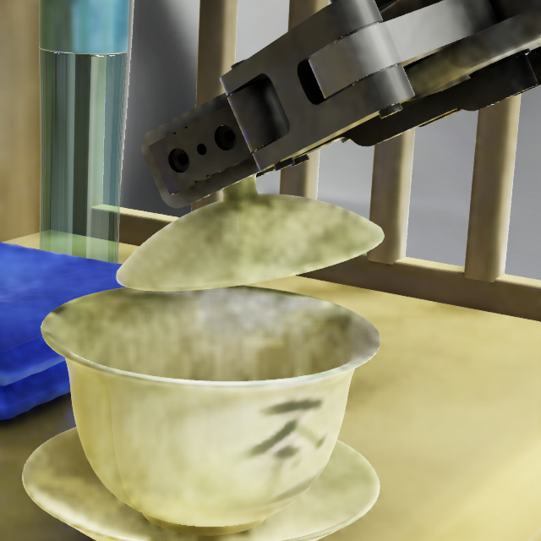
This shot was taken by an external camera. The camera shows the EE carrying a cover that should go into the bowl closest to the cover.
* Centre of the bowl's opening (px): [210, 329]
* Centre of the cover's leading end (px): [250, 256]
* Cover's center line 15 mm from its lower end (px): [241, 202]
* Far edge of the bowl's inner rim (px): [214, 288]
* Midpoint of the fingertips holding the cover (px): [205, 155]
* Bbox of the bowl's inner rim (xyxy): [54, 288, 367, 379]
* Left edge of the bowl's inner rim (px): [52, 322]
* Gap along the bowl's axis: 15.9 mm
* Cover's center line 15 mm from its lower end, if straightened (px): [252, 202]
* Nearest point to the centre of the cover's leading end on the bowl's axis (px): [213, 271]
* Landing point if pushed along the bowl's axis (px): [247, 311]
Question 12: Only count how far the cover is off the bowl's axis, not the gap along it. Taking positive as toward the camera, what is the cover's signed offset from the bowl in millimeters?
-19.2 mm
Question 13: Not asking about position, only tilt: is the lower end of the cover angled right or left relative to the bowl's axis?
Right
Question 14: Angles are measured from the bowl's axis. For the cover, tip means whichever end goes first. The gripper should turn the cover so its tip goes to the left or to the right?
So the tip goes to the left.
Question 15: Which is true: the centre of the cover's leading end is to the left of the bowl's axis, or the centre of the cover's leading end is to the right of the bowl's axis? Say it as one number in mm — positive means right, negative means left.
9.8
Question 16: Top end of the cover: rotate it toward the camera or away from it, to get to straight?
Toward
